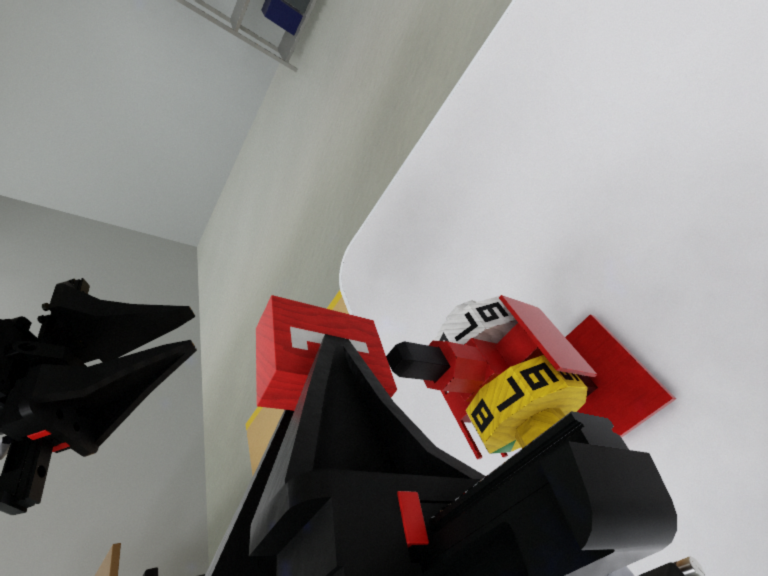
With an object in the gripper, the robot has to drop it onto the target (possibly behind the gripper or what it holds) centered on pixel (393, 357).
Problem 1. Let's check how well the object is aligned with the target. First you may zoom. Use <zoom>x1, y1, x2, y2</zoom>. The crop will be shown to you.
<zoom>270, 250, 450, 430</zoom>
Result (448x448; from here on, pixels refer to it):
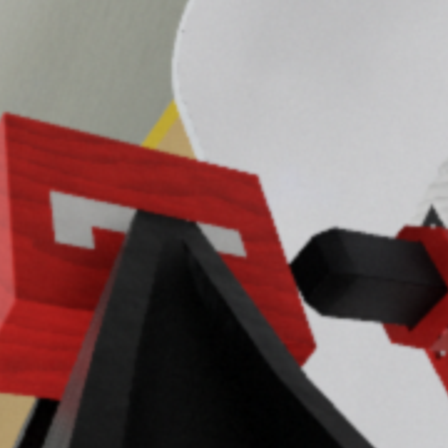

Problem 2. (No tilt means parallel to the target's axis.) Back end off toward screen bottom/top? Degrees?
Toward screen top, 3°

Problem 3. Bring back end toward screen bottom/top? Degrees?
Toward screen bottom, 3°

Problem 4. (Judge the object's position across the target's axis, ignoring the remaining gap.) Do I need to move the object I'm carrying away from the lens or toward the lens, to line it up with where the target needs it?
I need to move it away from the lens.

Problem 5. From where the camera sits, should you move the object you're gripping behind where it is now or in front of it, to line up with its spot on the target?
Behind

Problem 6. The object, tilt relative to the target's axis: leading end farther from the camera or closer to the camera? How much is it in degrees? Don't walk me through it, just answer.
Closer, 8°

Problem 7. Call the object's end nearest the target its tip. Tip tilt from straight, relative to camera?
8° toward the camera.

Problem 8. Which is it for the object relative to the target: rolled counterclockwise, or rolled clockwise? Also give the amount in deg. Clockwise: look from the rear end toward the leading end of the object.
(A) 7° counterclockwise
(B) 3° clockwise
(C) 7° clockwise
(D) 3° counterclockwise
A

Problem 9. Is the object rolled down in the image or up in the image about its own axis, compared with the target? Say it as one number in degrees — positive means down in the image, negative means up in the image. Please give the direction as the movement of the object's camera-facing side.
-7

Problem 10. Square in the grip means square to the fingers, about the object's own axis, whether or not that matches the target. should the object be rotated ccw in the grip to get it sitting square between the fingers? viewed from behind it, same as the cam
no

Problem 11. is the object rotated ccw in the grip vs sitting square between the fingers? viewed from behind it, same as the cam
yes

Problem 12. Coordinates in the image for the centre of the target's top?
(308, 267)

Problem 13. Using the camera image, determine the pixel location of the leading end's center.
(259, 290)

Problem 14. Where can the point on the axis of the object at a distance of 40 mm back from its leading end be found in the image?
(37, 249)

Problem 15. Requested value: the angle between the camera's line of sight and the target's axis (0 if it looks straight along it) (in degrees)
50°

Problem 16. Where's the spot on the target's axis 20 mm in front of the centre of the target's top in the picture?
(219, 254)

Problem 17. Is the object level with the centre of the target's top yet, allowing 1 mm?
No

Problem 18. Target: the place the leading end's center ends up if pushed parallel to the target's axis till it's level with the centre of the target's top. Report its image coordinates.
(312, 297)

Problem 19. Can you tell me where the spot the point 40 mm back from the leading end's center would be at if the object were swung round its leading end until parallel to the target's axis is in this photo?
(48, 264)

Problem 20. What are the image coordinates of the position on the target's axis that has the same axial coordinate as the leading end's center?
(256, 260)
